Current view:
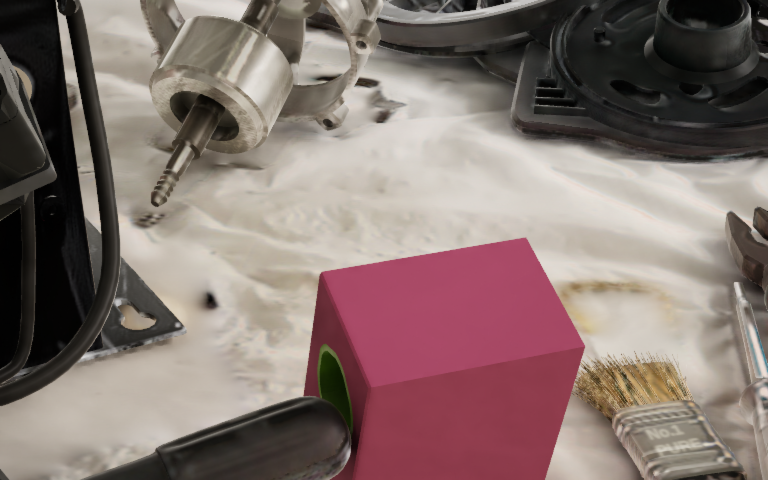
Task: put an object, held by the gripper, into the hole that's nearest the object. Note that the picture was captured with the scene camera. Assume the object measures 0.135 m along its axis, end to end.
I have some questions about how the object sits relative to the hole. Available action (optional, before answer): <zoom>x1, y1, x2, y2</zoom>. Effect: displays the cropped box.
<zoom>110, 150, 440, 480</zoom>
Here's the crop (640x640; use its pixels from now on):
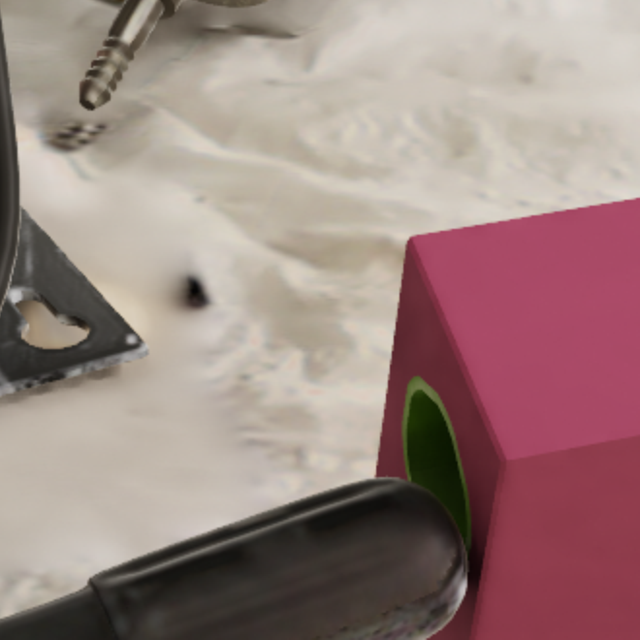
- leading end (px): [454, 538]
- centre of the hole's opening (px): [435, 480]
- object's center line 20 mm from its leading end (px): [296, 595]
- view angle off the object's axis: 79°
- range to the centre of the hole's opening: 41.1 cm
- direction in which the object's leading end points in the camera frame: [0.92, -0.31, 0.25]
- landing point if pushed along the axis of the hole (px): [466, 535]
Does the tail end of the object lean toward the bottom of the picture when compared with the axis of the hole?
yes
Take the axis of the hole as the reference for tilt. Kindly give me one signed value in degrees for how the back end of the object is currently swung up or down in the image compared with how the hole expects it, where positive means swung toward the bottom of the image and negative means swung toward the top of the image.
+9°
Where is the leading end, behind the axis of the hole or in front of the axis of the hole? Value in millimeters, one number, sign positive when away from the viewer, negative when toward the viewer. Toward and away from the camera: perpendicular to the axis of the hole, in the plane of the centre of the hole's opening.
-8.4
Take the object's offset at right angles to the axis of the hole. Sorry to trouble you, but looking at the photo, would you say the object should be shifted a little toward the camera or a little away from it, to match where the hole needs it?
away
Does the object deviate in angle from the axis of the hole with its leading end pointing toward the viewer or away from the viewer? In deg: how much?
4° toward
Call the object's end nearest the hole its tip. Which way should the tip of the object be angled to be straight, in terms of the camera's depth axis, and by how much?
Away from the camera, 4°
